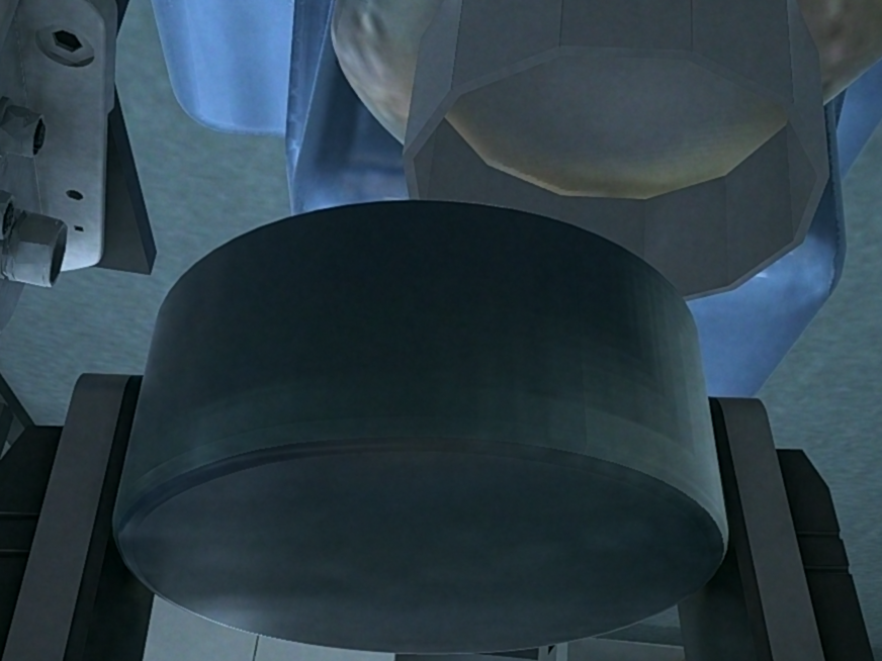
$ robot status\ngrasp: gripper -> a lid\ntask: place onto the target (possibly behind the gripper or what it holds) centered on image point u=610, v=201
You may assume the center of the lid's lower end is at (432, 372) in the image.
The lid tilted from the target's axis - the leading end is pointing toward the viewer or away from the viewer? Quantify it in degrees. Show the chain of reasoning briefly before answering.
Leading end at (432, 372)
20 mm back along its center line: (428, 535)
If it were straight, that would be at (411, 538)
The difference has a component of 3.0 px toward the viewer
At about 3.18 px/mm, that's 3.0 / 3.18 = 0.9 mm
Its tail end leans asin(0.9 / 20) = 3° that way, so its leading end points away from the viewer
Final answer: Away, 3°
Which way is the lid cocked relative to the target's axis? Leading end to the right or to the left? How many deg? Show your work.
Leading end at (432, 372)
20 mm back along its center line: (428, 535)
If it were straight, that would be at (411, 538)
The difference has a component of 17.4 px to the right
At about 9.49 px/mm, that's 17.4 / 9.49 = 1.8 mm
Its tail end leans asin(1.8 / 20) = 5° that way, so its leading end points to the left
Final answer: Left, 5°
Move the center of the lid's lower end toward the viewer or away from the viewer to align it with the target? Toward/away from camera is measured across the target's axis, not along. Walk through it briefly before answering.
Leading end at (432, 372), target at (610, 201)
Gap along the axis ≈ 29.9 mm
Pushed straight on, it lands at (457, 167)
Its miss has a component of 22.3 px toward the viewer
Scale that way ≈ 4.9 px/mm
Offset = 22.3 / 4.9 = 4.6 mm
Final answer: Away
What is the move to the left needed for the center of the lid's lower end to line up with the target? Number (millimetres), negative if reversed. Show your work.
Leading end at (432, 372), target at (610, 201)
Gap along the axis ≈ 29.9 mm
Pushed straight on, it lands at (457, 167)
Its miss has a component of 155.4 px to the left
Scale that way ≈ 7.71 px/mm
Offset = 155.4 / 7.71 = 20.2 mm
Final answer: -20.2
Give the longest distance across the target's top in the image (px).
420 px
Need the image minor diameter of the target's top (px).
266 px
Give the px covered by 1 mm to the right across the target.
7.6
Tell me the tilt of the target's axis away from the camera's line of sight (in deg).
52°
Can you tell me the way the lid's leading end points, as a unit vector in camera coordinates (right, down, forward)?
[-0.02, -0.87, 0.50]
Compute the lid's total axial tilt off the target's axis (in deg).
6°
